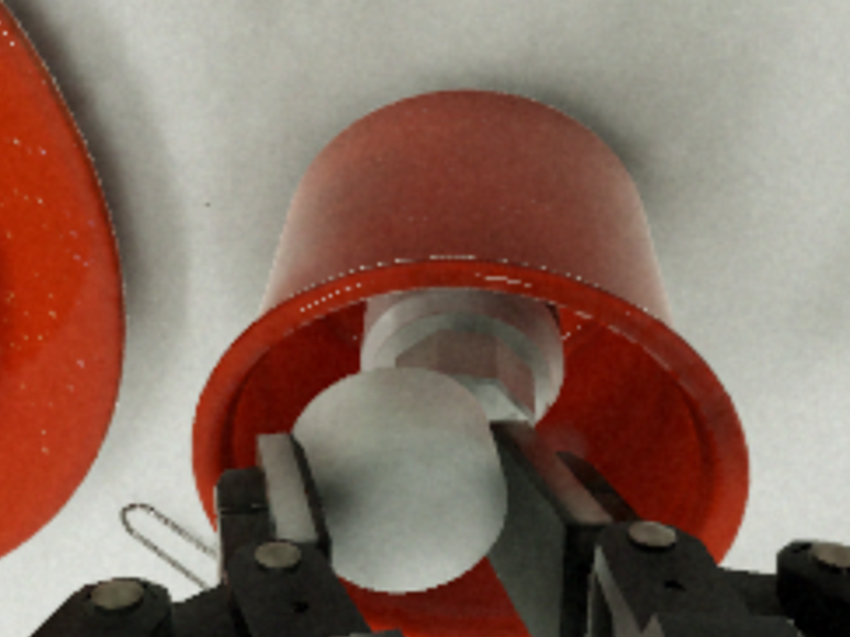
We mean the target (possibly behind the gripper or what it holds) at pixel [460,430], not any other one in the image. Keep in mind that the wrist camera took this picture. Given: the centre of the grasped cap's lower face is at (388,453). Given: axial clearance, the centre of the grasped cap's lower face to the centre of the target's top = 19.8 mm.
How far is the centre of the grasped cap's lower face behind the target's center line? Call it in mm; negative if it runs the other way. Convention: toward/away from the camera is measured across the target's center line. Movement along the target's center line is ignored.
-11.9
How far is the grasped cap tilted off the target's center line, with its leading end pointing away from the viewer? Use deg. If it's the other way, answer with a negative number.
5.9
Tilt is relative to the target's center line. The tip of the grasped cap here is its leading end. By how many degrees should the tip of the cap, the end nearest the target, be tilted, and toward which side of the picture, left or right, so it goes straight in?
14.5° to the right
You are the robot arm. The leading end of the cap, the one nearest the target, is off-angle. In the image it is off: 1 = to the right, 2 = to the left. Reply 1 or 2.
2
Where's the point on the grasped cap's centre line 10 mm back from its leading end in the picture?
(401,495)
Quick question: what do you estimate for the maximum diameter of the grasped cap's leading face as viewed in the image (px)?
207
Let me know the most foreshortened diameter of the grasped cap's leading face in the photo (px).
163
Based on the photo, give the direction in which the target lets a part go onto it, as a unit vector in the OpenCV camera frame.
[0.19, -0.56, 0.81]
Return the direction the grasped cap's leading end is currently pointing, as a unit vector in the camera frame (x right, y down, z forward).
[-0.06, -0.46, 0.88]
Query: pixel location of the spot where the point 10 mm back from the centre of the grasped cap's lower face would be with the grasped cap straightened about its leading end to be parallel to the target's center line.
(383,500)
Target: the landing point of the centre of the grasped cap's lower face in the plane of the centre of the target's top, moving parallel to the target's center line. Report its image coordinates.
(396,373)
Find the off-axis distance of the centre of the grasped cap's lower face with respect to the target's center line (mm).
16.5
